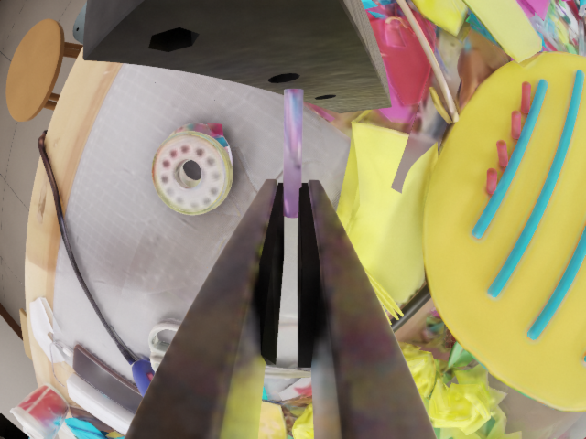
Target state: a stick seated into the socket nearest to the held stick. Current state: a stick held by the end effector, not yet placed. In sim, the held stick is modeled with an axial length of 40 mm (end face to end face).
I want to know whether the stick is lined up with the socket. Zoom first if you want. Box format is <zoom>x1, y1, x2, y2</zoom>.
<zoom>220, 50, 360, 190</zoom>
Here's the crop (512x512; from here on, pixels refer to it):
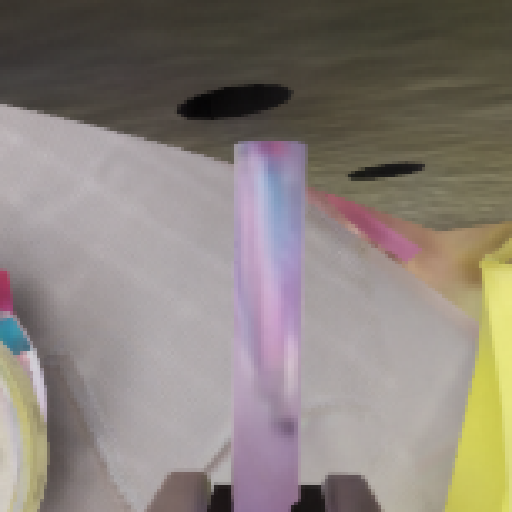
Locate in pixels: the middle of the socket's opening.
(234, 102)
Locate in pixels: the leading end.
(270, 143)
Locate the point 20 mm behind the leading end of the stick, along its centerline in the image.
(267, 376)
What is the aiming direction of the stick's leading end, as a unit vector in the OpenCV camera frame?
[0.01, -0.94, -0.34]
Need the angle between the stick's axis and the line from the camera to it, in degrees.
82
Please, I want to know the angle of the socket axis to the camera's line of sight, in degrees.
74
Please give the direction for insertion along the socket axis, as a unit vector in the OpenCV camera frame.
[-0.14, -0.96, -0.25]
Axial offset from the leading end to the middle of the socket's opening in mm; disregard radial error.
2.8 mm
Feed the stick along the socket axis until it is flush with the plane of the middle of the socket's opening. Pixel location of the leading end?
(265, 112)
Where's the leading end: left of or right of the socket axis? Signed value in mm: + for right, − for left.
2.4
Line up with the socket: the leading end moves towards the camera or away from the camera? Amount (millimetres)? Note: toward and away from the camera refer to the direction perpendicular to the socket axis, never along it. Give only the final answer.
4.4 mm towards
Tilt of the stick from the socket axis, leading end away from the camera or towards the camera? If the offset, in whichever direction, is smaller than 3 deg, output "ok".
towards
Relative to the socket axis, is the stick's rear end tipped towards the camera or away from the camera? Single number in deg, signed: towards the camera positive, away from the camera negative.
-5
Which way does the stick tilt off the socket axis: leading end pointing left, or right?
right
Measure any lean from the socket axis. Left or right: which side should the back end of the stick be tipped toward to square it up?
Right
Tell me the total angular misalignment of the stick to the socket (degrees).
10
